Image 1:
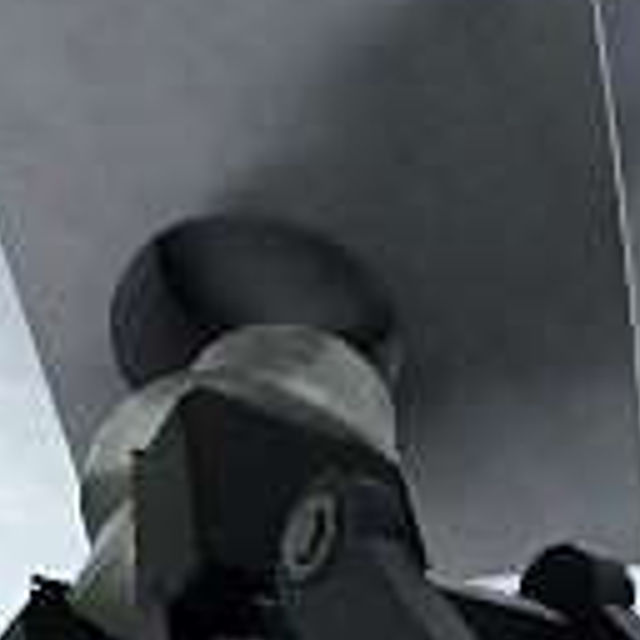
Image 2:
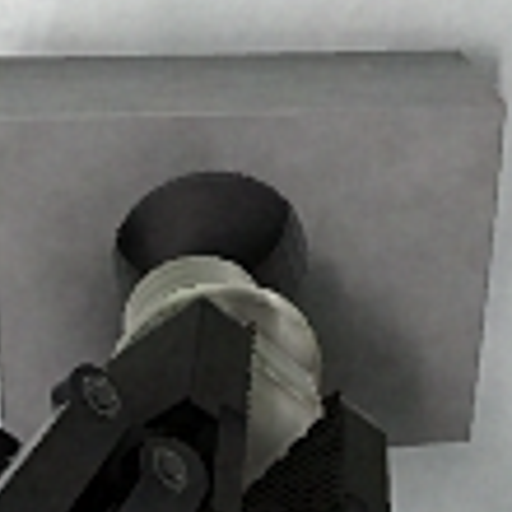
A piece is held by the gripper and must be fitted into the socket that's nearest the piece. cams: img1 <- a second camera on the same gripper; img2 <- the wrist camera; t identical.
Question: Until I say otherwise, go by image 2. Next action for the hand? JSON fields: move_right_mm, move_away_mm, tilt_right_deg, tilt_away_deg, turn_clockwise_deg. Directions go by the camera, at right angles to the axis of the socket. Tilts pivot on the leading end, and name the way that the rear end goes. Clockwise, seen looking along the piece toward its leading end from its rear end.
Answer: {"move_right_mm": 4.0, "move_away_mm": -3.8, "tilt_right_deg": -5, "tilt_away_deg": -1, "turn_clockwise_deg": 0}
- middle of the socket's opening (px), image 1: (251, 344)
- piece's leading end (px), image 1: (289, 414)
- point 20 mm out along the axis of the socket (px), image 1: (201, 471)
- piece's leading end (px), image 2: (192, 315)
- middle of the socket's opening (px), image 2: (210, 261)
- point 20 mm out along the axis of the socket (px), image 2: (227, 331)
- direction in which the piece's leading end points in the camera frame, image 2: [-0.20, -0.25, 0.95]
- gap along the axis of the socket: 7.5 mm
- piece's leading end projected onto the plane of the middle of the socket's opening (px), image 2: (187, 289)
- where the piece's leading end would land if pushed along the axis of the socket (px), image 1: (304, 369)
